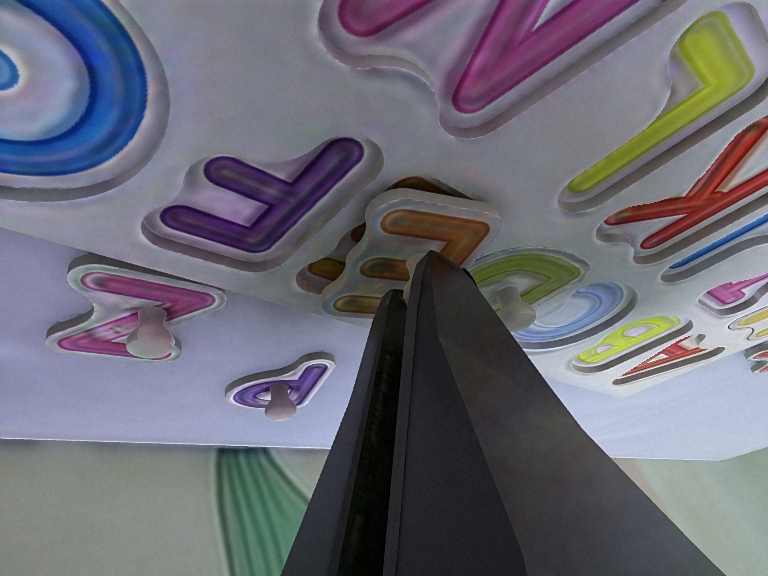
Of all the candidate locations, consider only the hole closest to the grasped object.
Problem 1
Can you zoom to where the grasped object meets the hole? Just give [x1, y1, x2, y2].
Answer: [260, 50, 660, 450]
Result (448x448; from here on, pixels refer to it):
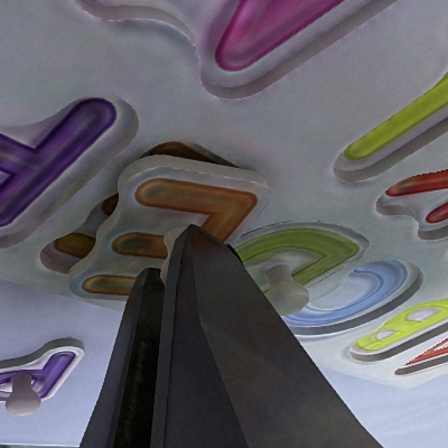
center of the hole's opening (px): [149, 227]
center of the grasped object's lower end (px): [160, 235]
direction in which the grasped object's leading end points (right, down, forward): [-0.17, -0.83, 0.53]
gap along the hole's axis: 2.3 mm
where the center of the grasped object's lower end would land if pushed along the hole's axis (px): [158, 226]
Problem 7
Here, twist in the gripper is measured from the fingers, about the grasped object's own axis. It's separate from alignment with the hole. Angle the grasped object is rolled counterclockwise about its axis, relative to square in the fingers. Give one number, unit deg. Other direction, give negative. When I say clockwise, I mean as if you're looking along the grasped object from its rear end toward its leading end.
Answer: 15
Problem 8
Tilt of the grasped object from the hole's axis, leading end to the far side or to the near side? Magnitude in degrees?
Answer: 0°
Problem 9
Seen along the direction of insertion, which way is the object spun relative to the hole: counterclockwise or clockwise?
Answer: It's spun counterclockwise.
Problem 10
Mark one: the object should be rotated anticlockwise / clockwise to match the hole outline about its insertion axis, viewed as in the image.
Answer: clockwise
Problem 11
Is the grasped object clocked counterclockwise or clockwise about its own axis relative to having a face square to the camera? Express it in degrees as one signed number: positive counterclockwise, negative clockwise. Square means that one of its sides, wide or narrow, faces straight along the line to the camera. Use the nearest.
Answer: -32
